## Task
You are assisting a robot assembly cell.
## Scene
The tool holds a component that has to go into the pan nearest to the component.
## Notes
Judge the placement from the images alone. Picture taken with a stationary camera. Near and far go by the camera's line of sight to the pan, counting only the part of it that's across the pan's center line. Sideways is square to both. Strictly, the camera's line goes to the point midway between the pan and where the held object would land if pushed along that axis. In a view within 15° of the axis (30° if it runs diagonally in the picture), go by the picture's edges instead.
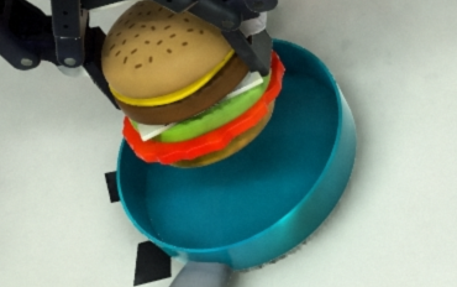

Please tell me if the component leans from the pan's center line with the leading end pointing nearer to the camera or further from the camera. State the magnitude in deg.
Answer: 14° nearer
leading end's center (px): (215, 124)
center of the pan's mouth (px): (227, 142)
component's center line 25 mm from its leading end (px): (192, 83)
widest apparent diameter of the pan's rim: 242 px
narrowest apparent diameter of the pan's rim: 179 px
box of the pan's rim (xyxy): [120, 40, 338, 249]
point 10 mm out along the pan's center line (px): (217, 131)
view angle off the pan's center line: 42°
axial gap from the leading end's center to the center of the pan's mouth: 14.5 mm
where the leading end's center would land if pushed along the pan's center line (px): (229, 140)
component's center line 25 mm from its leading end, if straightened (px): (191, 95)
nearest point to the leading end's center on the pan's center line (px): (213, 126)
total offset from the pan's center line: 1.3 mm
